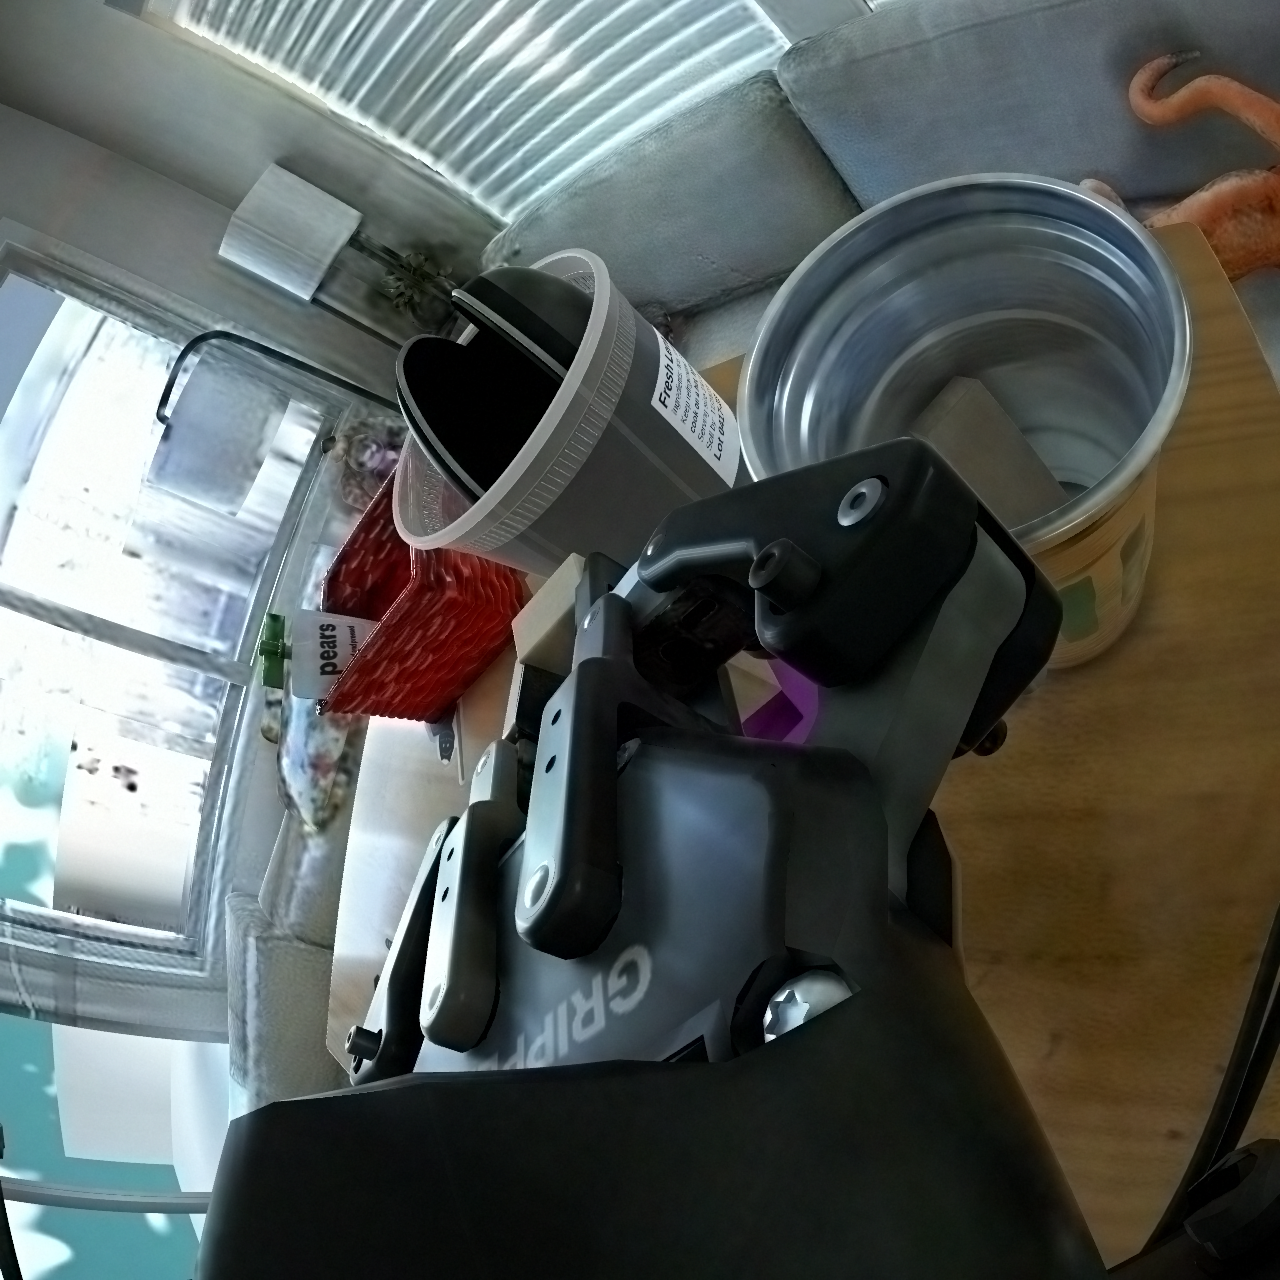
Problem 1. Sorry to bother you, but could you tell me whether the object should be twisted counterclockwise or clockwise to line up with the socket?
Counterclockwise

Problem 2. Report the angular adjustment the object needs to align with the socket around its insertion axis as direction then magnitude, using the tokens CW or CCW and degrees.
CCW 10

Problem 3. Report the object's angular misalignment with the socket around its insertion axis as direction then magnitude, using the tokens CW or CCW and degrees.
CW 10

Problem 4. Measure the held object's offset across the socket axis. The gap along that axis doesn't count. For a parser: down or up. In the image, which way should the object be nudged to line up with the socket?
down

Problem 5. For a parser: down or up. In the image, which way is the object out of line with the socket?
up

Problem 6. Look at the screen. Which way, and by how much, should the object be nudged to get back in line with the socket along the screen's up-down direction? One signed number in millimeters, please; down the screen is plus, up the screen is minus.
+7 mm

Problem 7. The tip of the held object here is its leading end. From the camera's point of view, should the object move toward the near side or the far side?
Toward the far side.

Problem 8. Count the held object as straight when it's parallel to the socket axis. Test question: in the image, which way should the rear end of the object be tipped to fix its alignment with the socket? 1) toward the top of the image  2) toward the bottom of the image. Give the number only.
2

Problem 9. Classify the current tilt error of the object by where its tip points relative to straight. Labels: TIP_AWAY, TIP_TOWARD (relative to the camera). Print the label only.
TIP_TOWARD

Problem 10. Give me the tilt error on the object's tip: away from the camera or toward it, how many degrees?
Toward the camera, 4°
